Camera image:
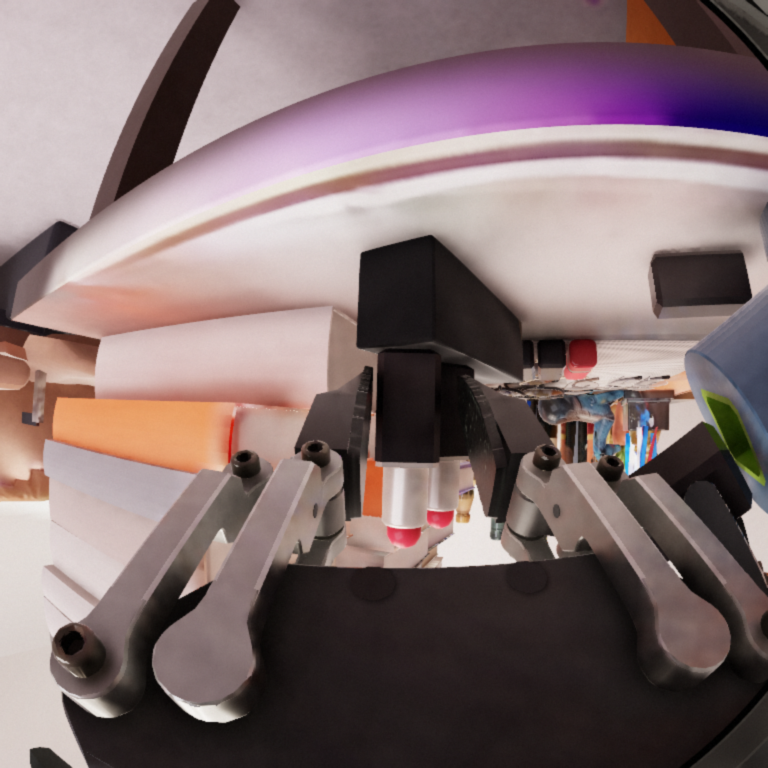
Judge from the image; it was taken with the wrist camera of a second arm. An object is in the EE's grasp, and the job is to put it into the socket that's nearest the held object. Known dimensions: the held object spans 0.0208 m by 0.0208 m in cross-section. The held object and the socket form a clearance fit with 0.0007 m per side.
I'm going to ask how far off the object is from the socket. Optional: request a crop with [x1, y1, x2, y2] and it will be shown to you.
[538, 280, 768, 510]
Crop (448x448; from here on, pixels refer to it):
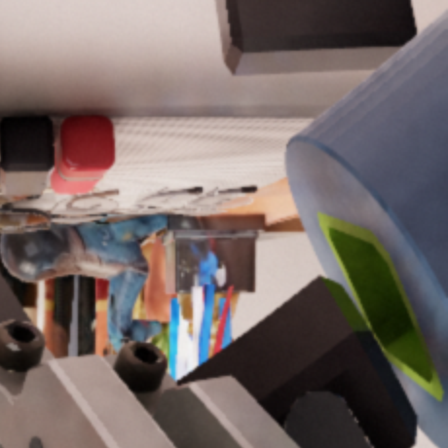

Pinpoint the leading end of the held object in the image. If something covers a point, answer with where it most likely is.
(380, 349)

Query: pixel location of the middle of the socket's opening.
(379, 301)

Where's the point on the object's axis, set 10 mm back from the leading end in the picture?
(320, 394)

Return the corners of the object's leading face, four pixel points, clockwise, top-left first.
(328, 264), (372, 331), (387, 363), (430, 441)

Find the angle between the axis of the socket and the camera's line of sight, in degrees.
76

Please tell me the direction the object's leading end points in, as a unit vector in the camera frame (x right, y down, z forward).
[0.58, -0.61, -0.54]

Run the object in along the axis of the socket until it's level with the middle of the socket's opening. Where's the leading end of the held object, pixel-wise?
(411, 325)

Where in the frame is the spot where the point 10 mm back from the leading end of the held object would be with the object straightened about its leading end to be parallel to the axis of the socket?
(320, 392)

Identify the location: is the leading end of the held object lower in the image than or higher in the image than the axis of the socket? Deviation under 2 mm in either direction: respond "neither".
Lower

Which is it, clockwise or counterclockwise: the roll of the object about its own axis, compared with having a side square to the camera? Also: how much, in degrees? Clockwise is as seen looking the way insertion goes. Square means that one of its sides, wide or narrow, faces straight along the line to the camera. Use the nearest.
36° clockwise

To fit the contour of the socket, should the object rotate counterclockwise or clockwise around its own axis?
Counterclockwise

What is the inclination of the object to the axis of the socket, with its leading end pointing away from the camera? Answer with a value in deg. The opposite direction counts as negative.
-12

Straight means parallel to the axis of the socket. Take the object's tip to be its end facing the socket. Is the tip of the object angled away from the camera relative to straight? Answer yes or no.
no

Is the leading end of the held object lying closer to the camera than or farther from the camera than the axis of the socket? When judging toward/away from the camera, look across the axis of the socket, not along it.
Closer

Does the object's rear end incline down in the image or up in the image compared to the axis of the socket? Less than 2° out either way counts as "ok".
ok

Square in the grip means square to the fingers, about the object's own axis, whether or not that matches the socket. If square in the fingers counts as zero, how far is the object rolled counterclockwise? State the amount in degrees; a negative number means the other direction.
-8
